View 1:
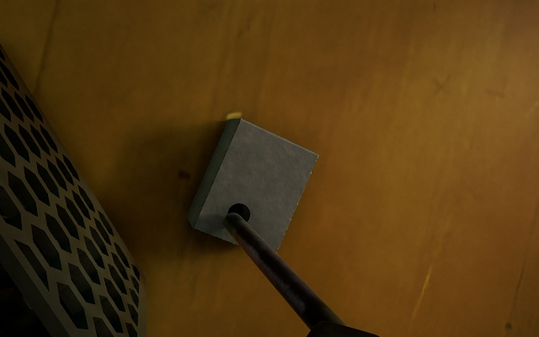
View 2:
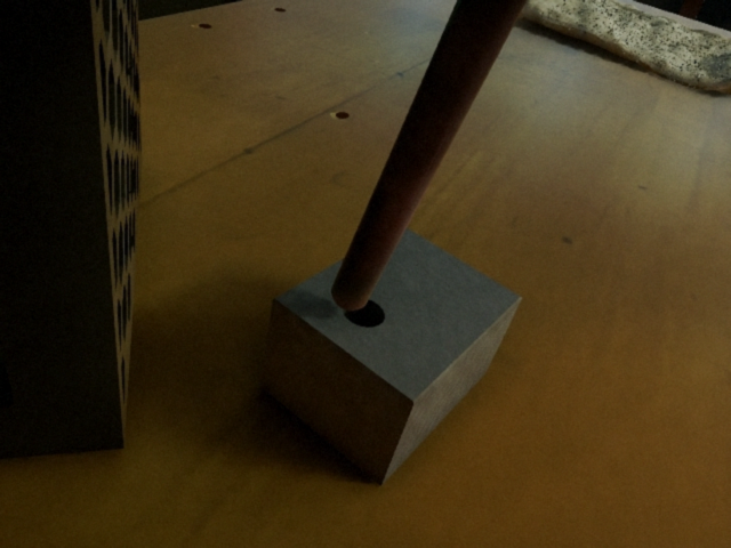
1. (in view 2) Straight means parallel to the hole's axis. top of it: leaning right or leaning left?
right
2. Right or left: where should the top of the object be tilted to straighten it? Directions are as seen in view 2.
left
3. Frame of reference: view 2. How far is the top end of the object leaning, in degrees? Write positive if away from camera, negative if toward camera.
-11°
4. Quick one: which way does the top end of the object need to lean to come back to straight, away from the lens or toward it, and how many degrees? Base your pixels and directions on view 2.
Away from the lens, 11°
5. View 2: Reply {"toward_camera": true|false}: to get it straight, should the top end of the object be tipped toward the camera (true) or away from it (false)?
{"toward_camera": false}
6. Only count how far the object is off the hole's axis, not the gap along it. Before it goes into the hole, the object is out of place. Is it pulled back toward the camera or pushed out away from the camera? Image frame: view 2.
Pulled back
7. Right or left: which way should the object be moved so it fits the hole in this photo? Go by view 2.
right
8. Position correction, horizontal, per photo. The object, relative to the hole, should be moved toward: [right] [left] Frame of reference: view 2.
Right
